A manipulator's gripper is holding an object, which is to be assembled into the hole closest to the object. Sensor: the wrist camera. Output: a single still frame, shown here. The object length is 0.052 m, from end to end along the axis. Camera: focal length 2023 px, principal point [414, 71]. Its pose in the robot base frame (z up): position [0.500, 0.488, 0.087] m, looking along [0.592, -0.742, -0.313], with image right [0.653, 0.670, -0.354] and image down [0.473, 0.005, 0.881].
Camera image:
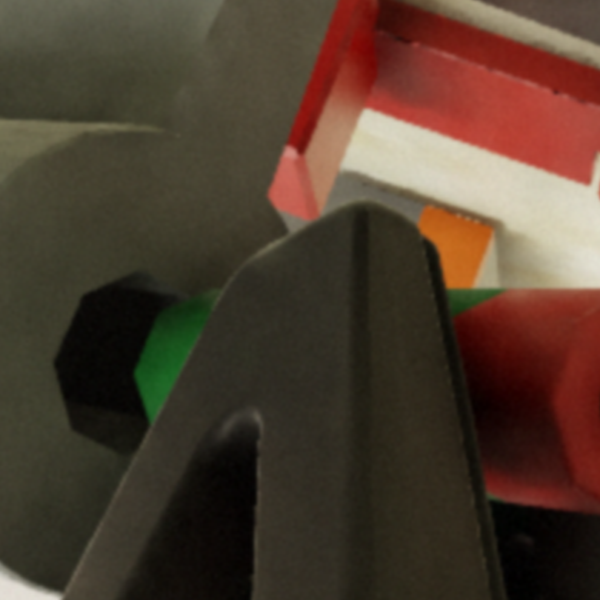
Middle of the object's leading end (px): [206, 373]
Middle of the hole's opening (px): [133, 362]
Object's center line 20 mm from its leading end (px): [348, 383]
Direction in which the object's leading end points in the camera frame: [-0.57, 0.09, 0.81]
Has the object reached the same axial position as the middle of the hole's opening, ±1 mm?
Yes
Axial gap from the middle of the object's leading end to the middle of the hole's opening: 0.9 mm
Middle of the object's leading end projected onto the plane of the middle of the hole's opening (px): [199, 372]
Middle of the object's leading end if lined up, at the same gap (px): [139, 363]
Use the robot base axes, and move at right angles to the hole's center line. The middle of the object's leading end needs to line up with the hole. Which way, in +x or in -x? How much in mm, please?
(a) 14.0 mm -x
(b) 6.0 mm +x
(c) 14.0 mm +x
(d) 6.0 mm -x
d
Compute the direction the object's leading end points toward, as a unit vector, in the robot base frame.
[0.15, -0.99, 0.03]
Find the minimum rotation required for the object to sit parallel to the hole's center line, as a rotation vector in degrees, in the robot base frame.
[1, 0, -9]
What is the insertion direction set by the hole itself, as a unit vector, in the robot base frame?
[0.00, -1.00, 0.00]
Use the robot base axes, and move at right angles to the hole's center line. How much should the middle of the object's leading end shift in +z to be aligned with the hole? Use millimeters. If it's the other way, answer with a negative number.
+1.7
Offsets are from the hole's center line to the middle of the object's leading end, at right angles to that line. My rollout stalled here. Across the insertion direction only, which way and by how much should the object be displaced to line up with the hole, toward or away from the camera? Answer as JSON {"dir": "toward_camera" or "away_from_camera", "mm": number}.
{"dir": "toward_camera", "mm": 6.3}
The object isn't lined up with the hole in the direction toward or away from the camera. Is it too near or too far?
Too far
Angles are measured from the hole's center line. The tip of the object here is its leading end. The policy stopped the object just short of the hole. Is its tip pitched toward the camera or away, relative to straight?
Its tip is pitched away from the camera.
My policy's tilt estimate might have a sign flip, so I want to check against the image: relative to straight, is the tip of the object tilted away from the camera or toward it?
The tip is tilted away from the camera.
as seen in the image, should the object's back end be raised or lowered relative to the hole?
it should be lowered.
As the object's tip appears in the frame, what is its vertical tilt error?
Tip tilted down
